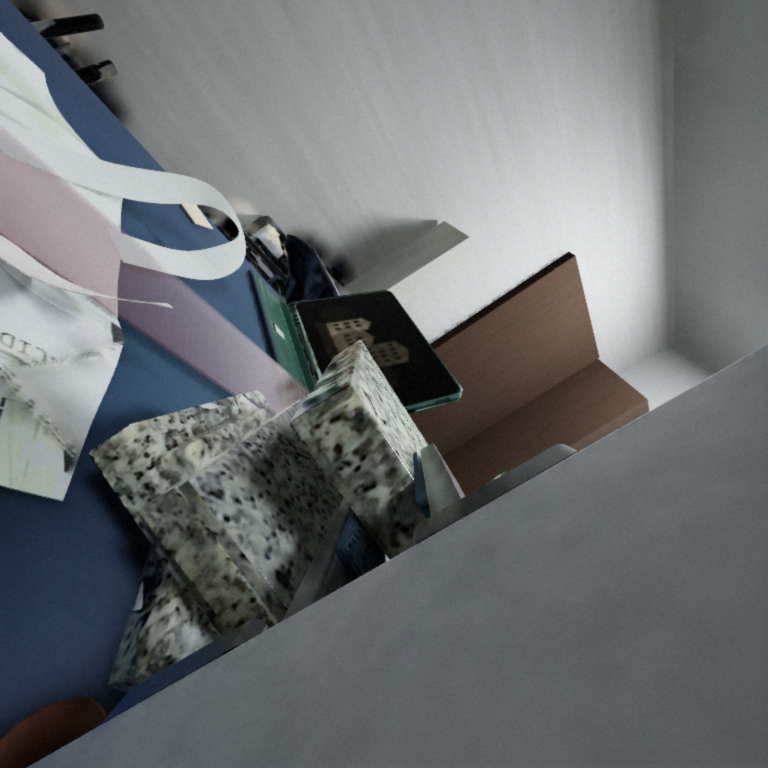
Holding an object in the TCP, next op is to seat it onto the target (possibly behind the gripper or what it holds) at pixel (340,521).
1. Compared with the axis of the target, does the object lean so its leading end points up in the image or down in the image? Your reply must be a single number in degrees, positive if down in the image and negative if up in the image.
-1

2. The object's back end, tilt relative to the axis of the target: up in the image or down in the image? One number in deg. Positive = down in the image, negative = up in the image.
1

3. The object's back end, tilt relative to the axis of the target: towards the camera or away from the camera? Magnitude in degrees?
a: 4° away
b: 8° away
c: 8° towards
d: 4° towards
a

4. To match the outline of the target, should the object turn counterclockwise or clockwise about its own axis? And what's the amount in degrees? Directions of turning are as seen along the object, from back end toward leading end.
clockwise, 6°

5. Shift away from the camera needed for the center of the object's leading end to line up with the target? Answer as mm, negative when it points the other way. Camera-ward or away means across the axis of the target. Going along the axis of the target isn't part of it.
-5

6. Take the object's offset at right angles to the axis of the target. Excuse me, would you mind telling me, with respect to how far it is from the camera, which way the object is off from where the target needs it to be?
Too far from the camera
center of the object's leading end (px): x=384, y=473
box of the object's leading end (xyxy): [287, 353, 484, 696]
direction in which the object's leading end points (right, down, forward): [-0.85, 0.53, 0.07]

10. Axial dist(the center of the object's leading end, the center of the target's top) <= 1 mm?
no
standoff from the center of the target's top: 29 mm
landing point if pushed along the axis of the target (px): x=336, y=503
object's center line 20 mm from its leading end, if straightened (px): x=418, y=451
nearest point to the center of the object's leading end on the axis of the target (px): x=390, y=490
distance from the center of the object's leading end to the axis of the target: 10 mm
